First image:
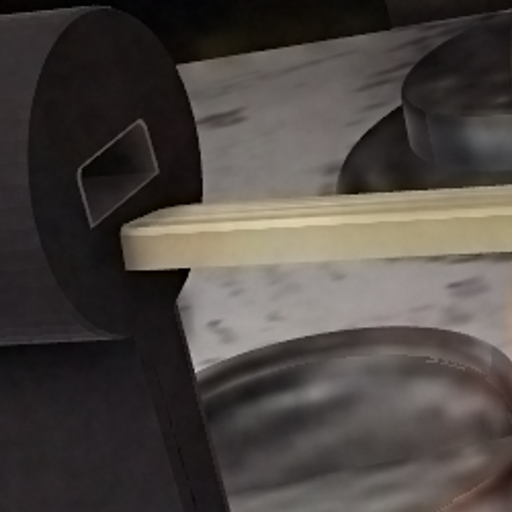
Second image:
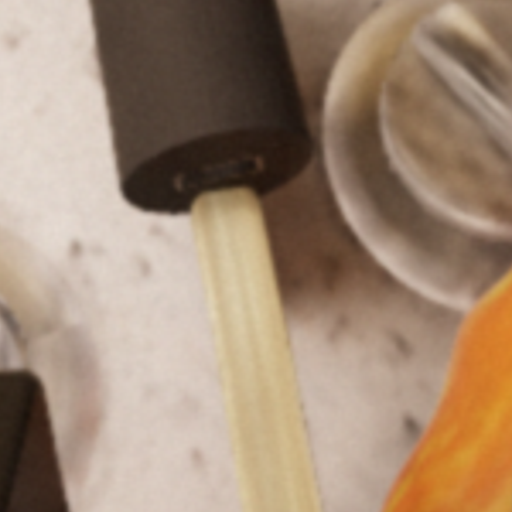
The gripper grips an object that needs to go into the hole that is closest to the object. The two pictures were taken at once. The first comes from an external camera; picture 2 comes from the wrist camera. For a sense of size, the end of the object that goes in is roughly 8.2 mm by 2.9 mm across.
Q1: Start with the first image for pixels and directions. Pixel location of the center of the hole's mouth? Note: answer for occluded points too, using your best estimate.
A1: [117, 171]

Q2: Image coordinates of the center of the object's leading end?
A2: [144, 237]

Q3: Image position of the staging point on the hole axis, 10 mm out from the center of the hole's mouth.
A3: [243, 161]

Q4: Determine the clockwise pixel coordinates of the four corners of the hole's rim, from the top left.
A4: [78, 171], [141, 119], [156, 172], [93, 224]

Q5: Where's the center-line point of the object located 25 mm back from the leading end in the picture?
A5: [465, 219]

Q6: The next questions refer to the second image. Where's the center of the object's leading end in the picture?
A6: [222, 194]

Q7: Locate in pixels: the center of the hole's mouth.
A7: [218, 173]

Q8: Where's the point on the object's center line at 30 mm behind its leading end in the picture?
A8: [277, 476]

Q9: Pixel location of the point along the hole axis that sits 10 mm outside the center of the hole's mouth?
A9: [237, 259]

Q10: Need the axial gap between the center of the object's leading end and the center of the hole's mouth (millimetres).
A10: 0.7 mm

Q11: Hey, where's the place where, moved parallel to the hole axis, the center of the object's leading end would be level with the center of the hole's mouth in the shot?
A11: [221, 188]

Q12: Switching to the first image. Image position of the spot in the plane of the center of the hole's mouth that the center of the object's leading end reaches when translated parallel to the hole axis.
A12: [136, 238]

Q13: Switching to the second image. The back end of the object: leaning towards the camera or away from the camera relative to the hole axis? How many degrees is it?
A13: 0 degrees

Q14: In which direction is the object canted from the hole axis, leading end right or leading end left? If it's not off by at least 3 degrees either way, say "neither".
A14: neither

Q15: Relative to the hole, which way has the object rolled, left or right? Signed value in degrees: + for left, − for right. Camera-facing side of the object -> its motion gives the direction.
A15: -10

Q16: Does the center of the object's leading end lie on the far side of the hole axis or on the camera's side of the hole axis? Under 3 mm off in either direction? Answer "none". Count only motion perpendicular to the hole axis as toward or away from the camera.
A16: Far side

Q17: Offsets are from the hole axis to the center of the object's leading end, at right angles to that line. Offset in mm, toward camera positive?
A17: -5.0 mm

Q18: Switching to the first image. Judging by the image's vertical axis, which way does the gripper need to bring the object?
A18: Up

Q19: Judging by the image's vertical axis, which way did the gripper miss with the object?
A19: Down
